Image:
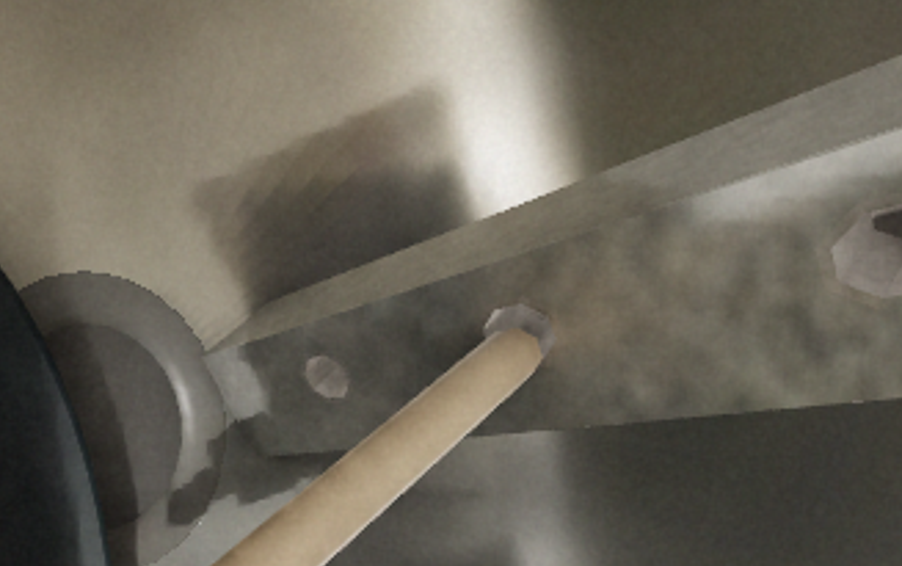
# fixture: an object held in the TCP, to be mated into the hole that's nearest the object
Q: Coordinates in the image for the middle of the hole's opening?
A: (518, 335)
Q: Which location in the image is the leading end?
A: (512, 354)
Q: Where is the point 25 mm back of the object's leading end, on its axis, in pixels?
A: (445, 411)
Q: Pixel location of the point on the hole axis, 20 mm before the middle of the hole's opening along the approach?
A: (465, 391)
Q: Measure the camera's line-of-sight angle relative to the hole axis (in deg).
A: 37.6
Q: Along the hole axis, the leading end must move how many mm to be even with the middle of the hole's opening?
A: 1.8 mm
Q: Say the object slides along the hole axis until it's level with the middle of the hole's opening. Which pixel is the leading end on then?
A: (516, 349)
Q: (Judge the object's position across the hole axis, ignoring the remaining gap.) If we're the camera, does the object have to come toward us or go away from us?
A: toward us
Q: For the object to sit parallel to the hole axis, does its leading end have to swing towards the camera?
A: yes
